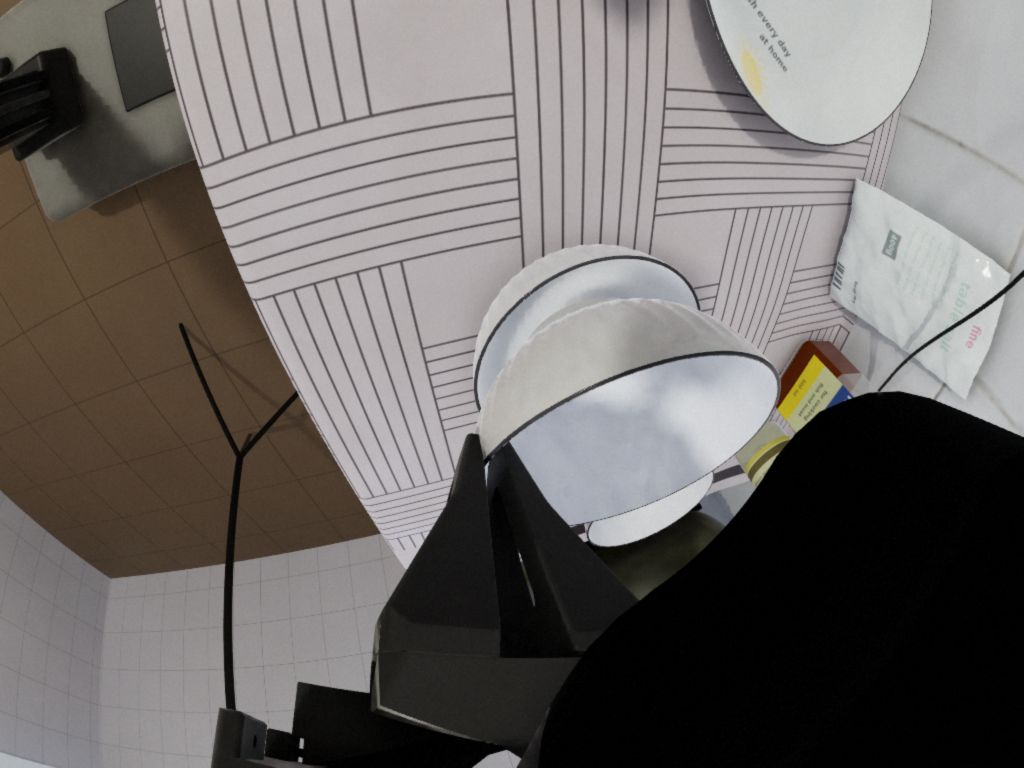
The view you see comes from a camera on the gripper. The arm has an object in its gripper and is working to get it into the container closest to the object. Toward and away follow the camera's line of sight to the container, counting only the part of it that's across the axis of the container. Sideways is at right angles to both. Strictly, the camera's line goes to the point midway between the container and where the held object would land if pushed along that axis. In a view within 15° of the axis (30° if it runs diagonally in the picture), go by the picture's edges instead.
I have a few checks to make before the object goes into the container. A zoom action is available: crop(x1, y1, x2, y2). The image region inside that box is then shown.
crop(310, 110, 770, 570)
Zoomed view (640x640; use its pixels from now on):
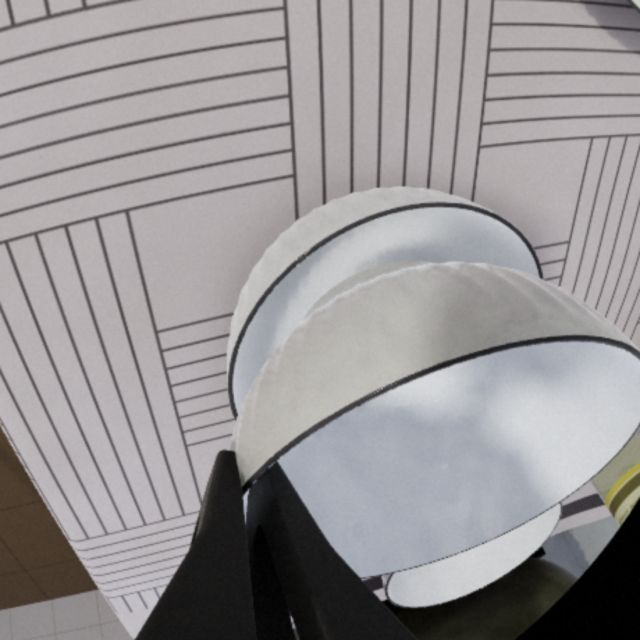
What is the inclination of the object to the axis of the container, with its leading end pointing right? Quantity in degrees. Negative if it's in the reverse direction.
7
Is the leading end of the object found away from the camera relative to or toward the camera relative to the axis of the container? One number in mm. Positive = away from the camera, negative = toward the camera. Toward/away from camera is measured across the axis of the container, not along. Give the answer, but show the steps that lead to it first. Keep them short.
Leading end at (384, 328), container at (399, 358)
Gap along the axis ≈ 7.7 mm
Pushed straight in, it lands at (374, 313)
Its miss has a component of 51.5 px toward the camera
Scale that way ≈ 2.13 px/mm
Offset = 51.5 / 2.13 = 24.2 mm
Final answer: -24.2
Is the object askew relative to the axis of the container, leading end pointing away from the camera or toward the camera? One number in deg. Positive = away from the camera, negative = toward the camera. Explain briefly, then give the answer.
Leading end at (384, 328)
50 mm back along its center line: (444, 473)
If it were straight, that would be at (462, 453)
The difference has a component of 10.6 px away from the camera
At about 1.96 px/mm, that's 10.6 / 1.96 = 5.4 mm
Its back end leans asin(5.4 / 50) = 6° that way, so its leading end points toward the camera
Final answer: -6
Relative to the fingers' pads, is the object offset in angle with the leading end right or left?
Left
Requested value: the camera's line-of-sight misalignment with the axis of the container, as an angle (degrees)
50 degrees
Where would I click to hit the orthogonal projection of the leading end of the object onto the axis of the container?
(408, 373)
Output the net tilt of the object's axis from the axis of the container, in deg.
10 degrees
